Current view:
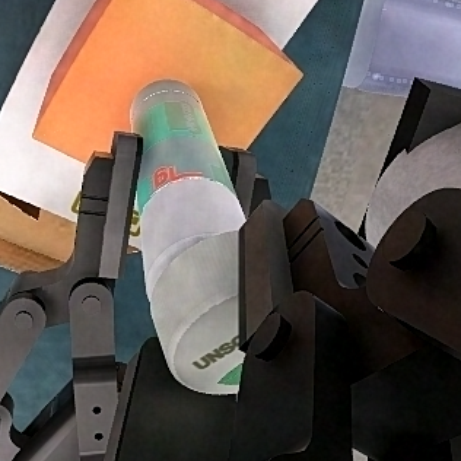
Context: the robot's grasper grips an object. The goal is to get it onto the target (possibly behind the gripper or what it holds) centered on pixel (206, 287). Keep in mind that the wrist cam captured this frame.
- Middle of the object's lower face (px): (229, 292)
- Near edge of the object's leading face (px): (217, 233)
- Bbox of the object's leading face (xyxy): [150, 228, 303, 345]
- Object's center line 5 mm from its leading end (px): (236, 310)
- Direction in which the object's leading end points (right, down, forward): [-0.31, -0.68, 0.67]
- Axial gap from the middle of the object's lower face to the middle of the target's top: 4.2 mm
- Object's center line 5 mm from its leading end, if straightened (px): (233, 309)
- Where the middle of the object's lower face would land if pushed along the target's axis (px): (225, 278)
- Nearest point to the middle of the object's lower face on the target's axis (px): (209, 300)

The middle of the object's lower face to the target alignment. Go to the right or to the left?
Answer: Left

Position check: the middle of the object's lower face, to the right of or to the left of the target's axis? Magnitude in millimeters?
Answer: 4.1 mm right

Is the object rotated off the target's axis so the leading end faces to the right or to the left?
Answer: Left

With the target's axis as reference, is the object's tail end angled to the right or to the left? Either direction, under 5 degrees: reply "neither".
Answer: Right

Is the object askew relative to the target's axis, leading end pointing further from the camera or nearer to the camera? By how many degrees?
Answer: 7 degrees nearer

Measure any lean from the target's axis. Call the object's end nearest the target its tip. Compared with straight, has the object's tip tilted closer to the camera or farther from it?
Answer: Closer to the camera.

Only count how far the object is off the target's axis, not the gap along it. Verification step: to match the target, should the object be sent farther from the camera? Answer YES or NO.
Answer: YES

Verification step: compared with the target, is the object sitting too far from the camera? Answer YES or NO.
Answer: NO
